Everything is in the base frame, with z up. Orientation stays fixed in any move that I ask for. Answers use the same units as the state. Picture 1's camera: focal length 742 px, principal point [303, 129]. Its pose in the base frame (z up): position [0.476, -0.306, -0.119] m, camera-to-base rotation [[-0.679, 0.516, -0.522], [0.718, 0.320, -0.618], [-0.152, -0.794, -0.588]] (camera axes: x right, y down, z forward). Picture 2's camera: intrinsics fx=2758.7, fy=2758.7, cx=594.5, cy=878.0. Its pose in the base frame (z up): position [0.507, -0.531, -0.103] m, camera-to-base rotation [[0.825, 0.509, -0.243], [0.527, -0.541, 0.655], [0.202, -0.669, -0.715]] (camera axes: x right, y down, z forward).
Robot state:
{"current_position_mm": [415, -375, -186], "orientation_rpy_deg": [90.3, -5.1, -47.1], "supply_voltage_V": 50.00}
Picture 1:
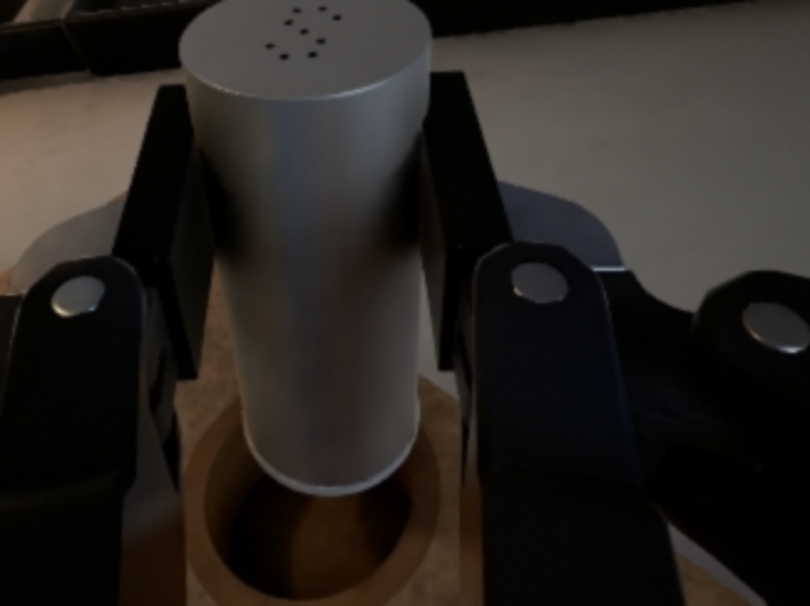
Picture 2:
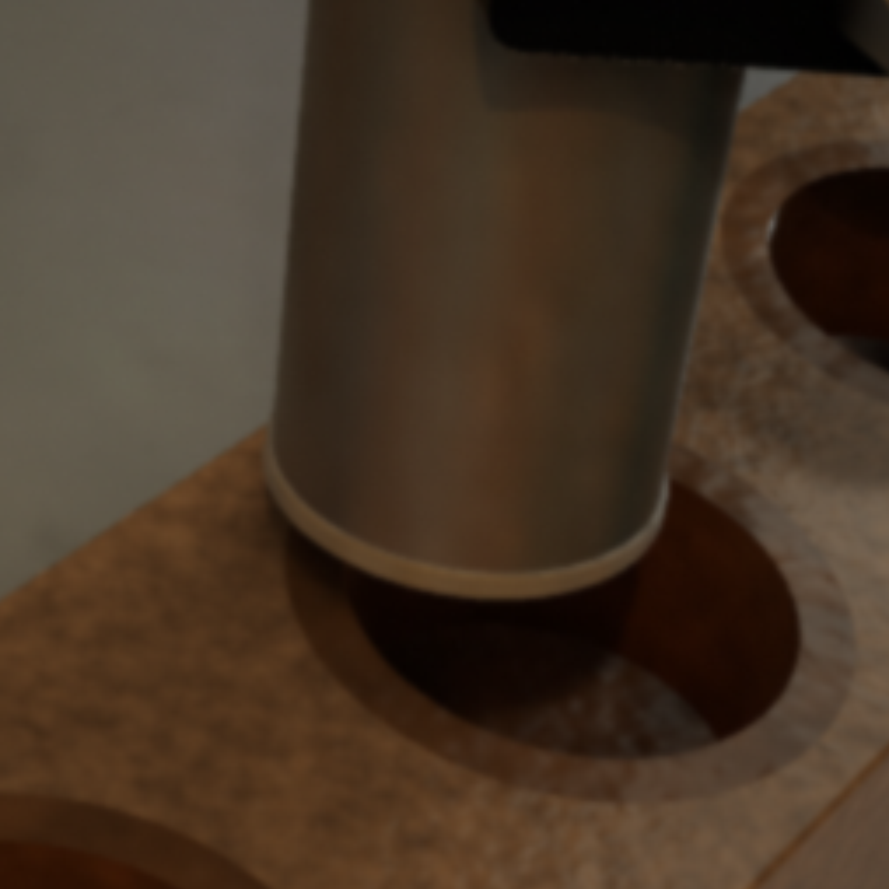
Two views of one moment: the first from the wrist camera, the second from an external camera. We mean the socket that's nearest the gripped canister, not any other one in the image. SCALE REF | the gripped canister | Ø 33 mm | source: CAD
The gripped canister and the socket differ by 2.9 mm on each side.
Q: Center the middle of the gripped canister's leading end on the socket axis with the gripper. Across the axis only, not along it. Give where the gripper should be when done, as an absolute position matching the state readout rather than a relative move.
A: [426, -372, -186]
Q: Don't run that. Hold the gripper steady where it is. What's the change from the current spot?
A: [0, 0, 0]
